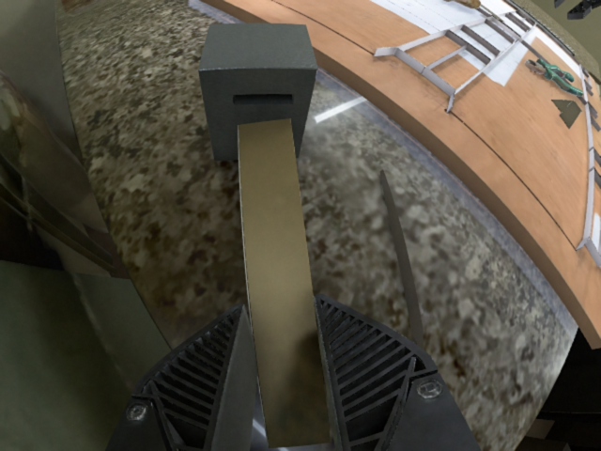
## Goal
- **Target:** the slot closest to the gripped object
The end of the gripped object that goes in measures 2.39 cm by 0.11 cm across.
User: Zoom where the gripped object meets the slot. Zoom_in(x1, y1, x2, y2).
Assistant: zoom_in(50, 10, 360, 320)
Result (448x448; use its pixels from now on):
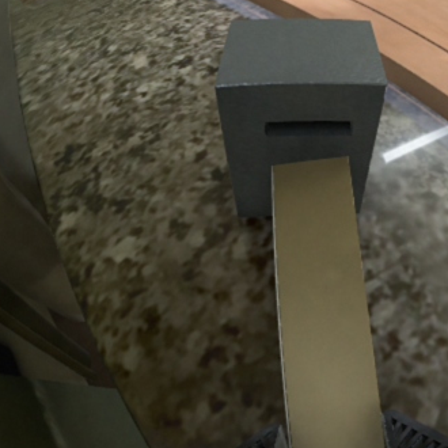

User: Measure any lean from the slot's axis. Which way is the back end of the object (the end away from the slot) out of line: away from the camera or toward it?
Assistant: Away from the camera

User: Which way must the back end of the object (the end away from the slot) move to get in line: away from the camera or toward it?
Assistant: Toward it

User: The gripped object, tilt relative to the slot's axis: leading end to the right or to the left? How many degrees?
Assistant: Left, 1°

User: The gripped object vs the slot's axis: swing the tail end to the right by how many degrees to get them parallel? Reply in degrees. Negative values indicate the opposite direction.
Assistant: -1

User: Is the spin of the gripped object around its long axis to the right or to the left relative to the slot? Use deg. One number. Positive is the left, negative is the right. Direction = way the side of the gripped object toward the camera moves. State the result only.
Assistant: +8

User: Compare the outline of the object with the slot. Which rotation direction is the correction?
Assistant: Clockwise
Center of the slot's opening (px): x=308, y=128
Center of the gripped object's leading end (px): x=309, y=161
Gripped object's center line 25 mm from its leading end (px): x=315, y=232
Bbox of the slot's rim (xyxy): [264, 120, 353, 136]
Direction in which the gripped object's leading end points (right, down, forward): [-0.12, -0.96, 0.27]
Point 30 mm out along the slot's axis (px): x=312, y=197
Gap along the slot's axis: 15.1 mm
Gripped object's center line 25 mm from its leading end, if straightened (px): x=313, y=226
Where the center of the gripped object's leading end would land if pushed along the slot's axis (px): x=308, y=129
